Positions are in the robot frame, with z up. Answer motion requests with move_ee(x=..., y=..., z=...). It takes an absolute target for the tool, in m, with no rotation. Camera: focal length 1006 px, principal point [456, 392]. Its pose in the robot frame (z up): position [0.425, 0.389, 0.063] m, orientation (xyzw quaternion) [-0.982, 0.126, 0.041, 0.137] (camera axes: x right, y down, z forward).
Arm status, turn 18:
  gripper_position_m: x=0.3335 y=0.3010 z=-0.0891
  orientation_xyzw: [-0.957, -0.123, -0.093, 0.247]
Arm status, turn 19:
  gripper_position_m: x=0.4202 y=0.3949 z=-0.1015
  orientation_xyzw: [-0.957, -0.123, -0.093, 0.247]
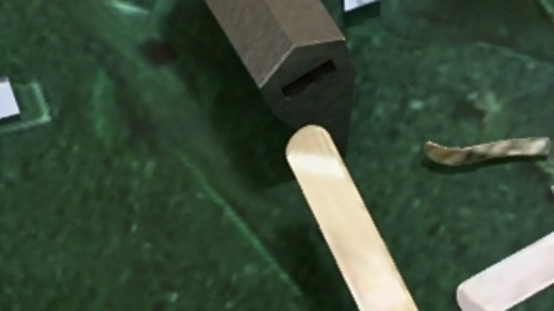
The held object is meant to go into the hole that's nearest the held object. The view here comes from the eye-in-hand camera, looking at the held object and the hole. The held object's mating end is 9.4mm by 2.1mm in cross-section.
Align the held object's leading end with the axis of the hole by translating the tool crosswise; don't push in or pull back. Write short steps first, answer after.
Now at x=0.4202 y=0.3949 z=-0.1015
Move by x=0.0067 y=0.0020 z=-0.0016
x: 0.4202 + 0.0067 = 0.4269
y: 0.3949 + 0.0020 = 0.3969
z: -0.1015 - 0.0016 = -0.1031
Final answer: move_ee(x=0.4269, y=0.3969, z=-0.1031)
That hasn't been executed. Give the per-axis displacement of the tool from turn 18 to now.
x=0.0867 y=0.0939 z=-0.0124
